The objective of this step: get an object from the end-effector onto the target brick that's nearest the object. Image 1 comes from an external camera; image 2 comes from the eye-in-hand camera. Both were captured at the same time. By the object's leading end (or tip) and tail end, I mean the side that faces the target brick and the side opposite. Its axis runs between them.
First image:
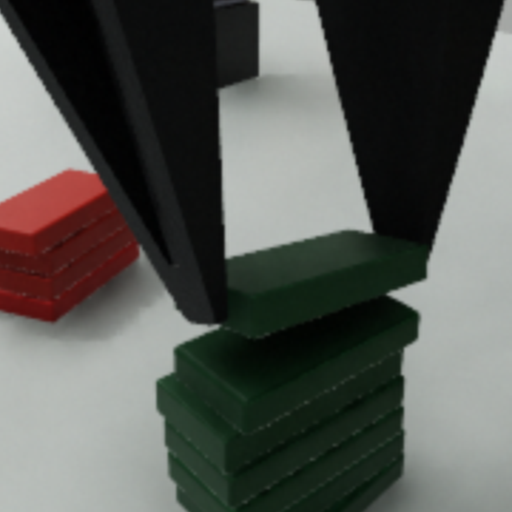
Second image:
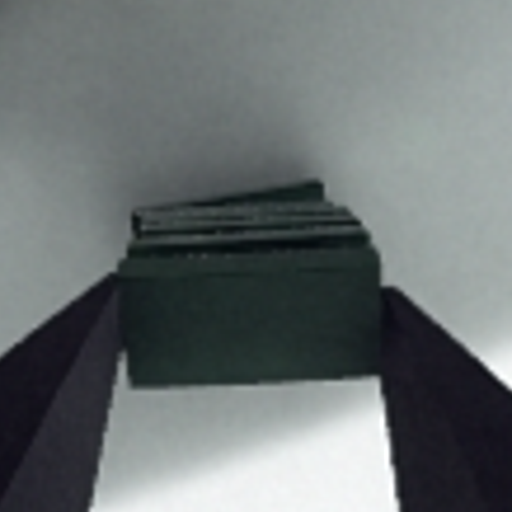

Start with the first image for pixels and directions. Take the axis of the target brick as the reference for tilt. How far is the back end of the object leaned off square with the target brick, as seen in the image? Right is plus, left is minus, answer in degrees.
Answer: -3°
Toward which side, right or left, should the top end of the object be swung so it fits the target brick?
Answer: right
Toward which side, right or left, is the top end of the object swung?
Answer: left
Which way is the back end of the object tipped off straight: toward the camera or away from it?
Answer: The back end is tipped away from the camera.
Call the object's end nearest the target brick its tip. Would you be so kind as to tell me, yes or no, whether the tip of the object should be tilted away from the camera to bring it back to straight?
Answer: Yes
